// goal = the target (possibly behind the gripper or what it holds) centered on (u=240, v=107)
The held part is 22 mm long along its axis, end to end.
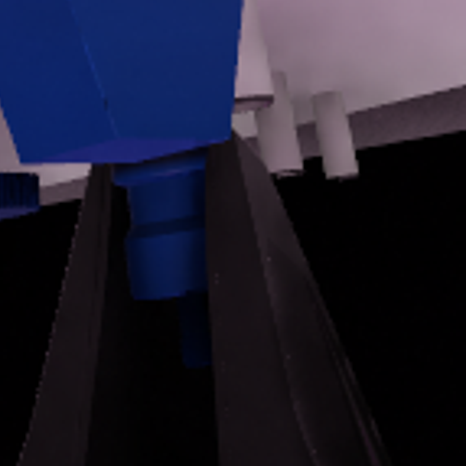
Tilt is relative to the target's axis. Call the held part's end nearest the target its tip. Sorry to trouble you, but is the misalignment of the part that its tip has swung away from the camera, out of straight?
No

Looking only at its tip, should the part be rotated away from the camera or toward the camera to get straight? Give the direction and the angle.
Away from the camera, 4°

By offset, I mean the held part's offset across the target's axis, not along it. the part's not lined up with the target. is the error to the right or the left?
to the left

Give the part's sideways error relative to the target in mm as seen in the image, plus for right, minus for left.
-9.0 mm
